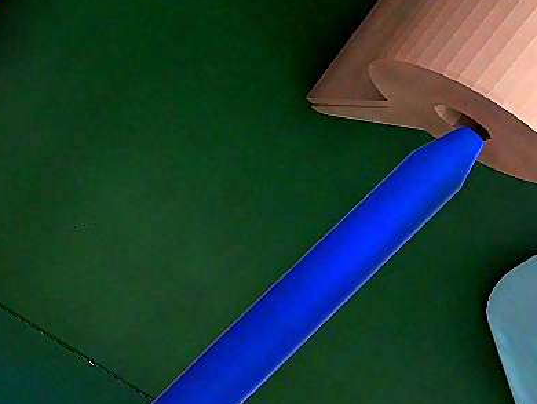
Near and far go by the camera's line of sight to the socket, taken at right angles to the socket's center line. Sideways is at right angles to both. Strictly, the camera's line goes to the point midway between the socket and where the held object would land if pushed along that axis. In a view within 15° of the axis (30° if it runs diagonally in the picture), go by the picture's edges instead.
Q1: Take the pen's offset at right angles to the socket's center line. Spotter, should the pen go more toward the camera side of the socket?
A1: No
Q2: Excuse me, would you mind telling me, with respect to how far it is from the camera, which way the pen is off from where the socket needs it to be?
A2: Too near the camera
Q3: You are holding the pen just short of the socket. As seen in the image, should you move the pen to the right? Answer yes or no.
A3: No
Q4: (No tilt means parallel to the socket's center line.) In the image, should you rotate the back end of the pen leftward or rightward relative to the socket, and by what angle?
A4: Rightward, 7°
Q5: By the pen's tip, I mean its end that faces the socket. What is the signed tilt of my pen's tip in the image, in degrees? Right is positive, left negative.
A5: 7°
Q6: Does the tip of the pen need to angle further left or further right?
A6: Further left
